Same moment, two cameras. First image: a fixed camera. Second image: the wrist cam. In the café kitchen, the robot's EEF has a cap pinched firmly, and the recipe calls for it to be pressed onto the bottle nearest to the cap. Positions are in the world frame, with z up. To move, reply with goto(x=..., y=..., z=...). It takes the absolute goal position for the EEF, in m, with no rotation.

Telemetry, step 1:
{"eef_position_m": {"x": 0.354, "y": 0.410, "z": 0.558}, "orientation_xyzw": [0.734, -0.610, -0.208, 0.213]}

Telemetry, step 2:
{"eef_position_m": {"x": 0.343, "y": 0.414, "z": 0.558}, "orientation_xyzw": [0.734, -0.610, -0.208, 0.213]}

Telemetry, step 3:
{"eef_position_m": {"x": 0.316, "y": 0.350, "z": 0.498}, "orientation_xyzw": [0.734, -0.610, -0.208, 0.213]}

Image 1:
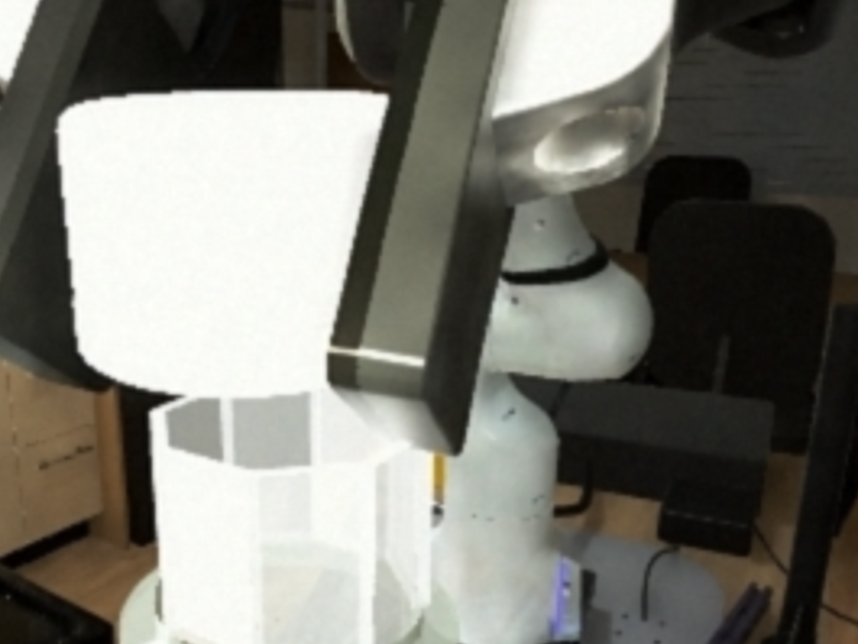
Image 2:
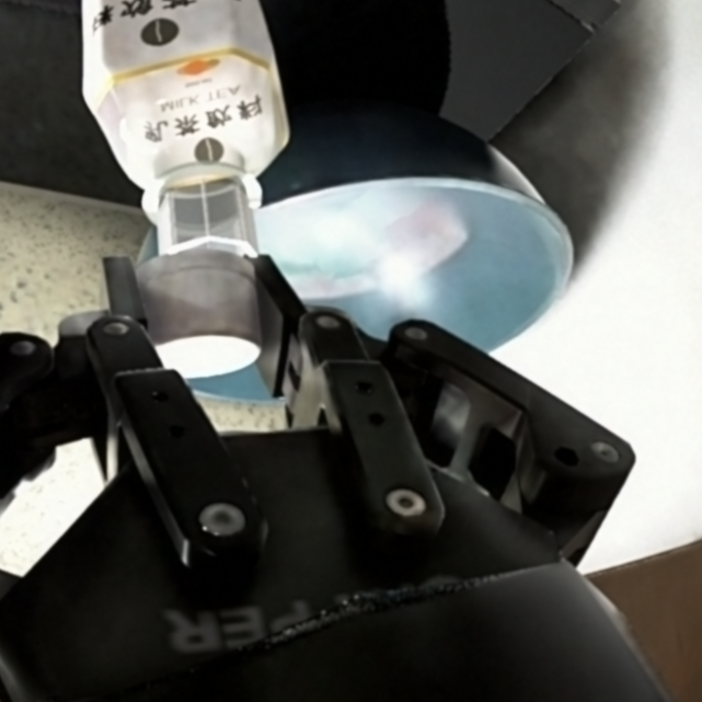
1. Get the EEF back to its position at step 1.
goto(x=0.354, y=0.410, z=0.558)
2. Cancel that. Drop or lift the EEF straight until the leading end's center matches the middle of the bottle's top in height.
goto(x=0.316, y=0.350, z=0.492)
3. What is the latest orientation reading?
[0.734, -0.610, -0.208, 0.213]
